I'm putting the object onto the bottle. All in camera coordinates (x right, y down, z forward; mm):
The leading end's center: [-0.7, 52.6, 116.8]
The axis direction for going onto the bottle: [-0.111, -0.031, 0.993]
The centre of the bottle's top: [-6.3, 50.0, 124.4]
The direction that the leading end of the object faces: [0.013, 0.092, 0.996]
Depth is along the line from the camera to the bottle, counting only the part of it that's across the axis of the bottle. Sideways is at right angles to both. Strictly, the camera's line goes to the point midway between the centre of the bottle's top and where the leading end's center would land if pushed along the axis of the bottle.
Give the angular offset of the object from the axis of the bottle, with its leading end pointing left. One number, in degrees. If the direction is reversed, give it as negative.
-6

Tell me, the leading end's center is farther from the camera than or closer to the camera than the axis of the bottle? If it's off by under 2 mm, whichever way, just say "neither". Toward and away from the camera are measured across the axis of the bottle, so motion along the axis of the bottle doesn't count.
Farther

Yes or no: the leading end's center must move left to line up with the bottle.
Yes

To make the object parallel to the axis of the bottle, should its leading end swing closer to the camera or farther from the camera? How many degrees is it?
Closer, 8°
